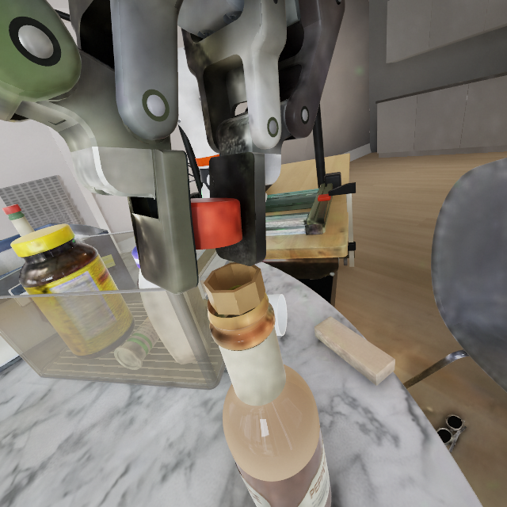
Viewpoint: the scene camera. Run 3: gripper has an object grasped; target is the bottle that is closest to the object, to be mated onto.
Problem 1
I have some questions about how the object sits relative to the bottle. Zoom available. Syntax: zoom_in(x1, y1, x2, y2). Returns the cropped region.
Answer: zoom_in(120, 180, 280, 340)
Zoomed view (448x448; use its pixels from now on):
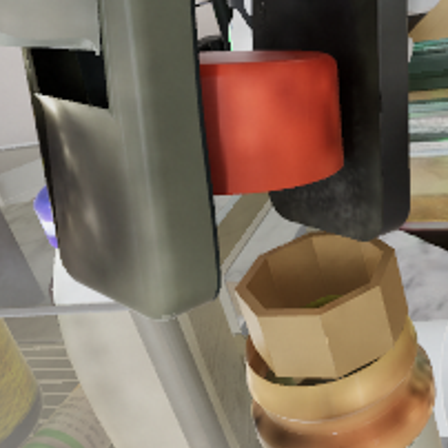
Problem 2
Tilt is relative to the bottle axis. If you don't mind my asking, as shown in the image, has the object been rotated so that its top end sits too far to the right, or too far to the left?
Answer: Its top end sits 13.2° too far to the right.
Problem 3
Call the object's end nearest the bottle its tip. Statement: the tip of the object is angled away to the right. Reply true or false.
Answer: false
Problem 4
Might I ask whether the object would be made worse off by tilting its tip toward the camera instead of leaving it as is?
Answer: Yes
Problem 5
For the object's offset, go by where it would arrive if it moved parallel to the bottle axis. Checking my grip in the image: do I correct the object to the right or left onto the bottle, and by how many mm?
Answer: Right, 4.8 mm
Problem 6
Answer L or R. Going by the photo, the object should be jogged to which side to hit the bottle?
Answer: R
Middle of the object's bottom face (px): [242, 168]
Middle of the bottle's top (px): [314, 269]
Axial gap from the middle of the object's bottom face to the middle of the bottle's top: 15.8 mm
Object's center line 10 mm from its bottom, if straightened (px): [217, 89]
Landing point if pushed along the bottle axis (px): [278, 279]
